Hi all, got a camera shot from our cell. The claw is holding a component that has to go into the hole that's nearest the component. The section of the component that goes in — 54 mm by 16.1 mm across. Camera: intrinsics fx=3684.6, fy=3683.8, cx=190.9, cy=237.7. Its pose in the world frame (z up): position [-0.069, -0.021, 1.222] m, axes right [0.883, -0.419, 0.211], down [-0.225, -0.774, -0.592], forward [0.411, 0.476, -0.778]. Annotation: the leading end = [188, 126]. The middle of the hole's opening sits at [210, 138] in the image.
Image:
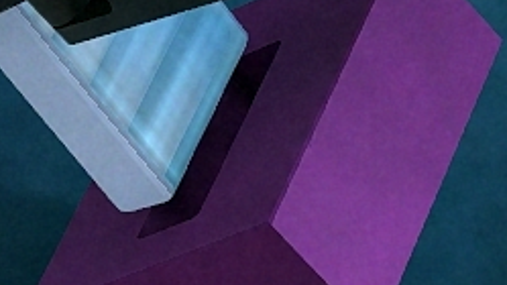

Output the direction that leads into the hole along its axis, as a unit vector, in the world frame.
[0.58, -0.59, -0.56]
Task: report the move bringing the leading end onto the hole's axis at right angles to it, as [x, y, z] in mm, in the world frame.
[1.0, -0.8, 1.9]
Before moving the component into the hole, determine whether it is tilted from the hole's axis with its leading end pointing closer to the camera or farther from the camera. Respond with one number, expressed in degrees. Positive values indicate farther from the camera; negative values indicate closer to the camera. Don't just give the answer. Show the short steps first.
If it were straight, the component would be seen about 68° from end-on
It's seen about 63° from end-on
Its tail end leans 68 - 63 = 5° closer to the camera, so its leading end points farther from the camera
Answer: 5
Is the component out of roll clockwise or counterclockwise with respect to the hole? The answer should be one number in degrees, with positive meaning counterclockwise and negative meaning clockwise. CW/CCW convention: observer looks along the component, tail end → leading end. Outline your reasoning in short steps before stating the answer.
Across its leading end, its midline runs from [162, 133] to [214, 119]
Matched to the hole, that would run from [162, 133] to [214, 119]
So it's rolled about 0°
Answer: 0
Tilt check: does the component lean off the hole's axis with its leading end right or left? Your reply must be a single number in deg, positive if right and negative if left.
-5
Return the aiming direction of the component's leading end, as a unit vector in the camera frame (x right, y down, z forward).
[0.56, 0.69, 0.47]
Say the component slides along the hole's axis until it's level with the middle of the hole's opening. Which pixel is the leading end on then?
[203, 141]
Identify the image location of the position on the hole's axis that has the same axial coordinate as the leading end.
[195, 123]
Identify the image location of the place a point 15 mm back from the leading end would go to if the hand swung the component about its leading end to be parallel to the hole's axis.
[145, 81]
